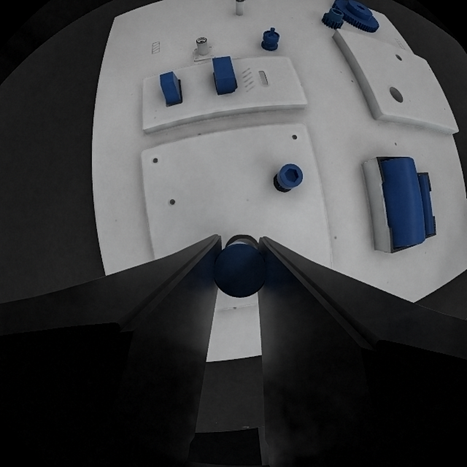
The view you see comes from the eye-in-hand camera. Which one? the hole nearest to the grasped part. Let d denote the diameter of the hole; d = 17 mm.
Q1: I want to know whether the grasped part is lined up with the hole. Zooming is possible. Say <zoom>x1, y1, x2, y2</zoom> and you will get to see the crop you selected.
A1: <zoom>190, 200, 290, 300</zoom>
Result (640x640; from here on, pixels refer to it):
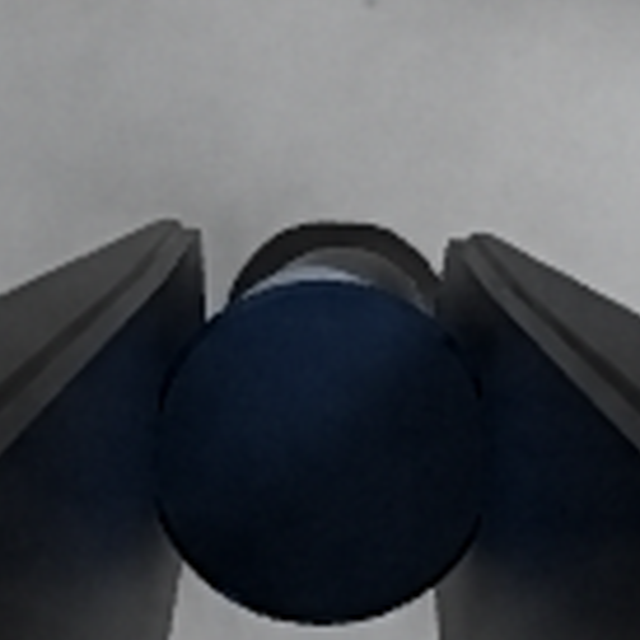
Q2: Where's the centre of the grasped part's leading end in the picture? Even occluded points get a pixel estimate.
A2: (313, 363)
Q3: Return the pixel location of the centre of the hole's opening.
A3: (340, 339)
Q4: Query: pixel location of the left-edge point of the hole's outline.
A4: (247, 339)
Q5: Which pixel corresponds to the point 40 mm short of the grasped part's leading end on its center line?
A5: (320, 430)
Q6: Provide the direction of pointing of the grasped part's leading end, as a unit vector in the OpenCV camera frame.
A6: [0.02, 0.03, 1.00]
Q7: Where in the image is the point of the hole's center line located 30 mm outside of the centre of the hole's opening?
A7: (358, 399)
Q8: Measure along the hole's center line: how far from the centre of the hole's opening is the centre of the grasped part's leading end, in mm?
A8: Unclear when looking along the axis: probably 7 to 20 mm. A side view would help.
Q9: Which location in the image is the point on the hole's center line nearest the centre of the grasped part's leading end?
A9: (346, 360)
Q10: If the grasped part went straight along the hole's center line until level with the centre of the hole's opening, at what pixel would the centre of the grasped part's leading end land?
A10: (310, 342)
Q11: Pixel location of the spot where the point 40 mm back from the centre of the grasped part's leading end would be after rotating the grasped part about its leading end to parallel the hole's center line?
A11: (328, 483)
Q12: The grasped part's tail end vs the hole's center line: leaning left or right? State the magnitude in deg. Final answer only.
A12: Left, 1°
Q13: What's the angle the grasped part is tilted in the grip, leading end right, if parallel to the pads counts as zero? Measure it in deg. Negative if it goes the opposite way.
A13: 0
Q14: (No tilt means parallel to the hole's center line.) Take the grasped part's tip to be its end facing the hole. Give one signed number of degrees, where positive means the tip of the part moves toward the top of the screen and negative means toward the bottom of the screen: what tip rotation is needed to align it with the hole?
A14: 4
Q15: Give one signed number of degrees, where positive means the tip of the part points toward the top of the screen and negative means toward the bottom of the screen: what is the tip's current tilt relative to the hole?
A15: -4
